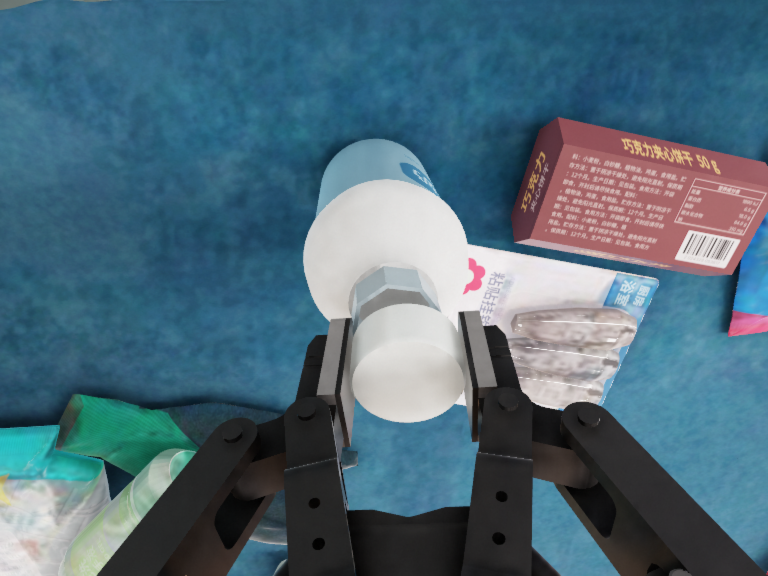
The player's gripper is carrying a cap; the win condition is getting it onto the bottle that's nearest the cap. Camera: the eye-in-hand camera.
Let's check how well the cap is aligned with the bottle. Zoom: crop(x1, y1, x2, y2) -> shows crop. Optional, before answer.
crop(320, 250, 490, 420)
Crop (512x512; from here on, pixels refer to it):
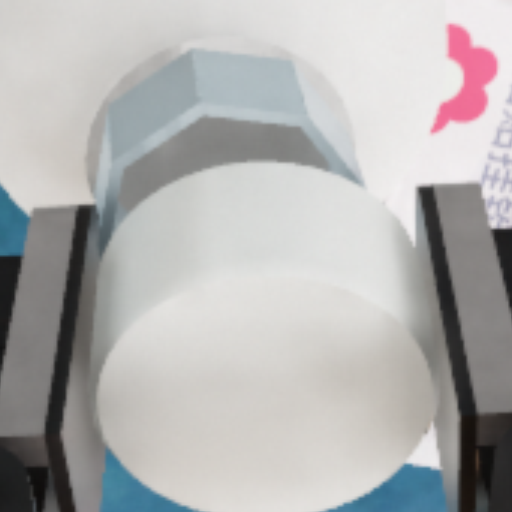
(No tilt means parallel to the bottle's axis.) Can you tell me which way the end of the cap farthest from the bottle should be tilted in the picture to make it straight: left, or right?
Right
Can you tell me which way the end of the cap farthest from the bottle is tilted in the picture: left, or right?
Left
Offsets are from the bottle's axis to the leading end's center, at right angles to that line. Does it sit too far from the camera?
Yes.
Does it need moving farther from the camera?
No.
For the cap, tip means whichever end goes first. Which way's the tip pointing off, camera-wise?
Toward the camera.
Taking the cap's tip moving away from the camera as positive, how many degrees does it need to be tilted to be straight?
6°
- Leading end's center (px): [259, 293]
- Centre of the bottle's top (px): [230, 223]
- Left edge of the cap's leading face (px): [99, 311]
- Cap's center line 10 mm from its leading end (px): [262, 355]
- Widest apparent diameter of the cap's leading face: 326 px
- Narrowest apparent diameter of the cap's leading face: 248 px
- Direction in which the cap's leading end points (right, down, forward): [0.00, -0.56, 0.83]
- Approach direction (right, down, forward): [-0.06, -0.46, 0.89]
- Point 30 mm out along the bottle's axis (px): [257, 391]
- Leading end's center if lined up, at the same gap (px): [232, 237]
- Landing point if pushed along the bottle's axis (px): [256, 278]
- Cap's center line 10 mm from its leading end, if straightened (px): [269, 346]
